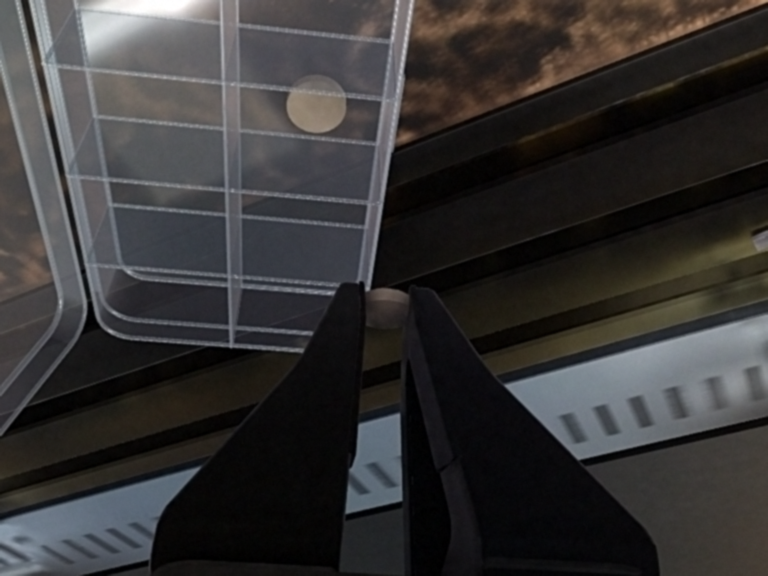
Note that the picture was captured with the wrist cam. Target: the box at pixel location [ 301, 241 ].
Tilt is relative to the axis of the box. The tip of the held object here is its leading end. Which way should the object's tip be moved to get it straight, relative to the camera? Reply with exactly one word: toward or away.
away

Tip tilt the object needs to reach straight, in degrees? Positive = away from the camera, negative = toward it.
+13°

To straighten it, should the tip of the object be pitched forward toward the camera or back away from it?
The tip should be pitched back away from the camera.

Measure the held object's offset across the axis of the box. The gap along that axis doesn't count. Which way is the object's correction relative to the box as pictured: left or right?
Left
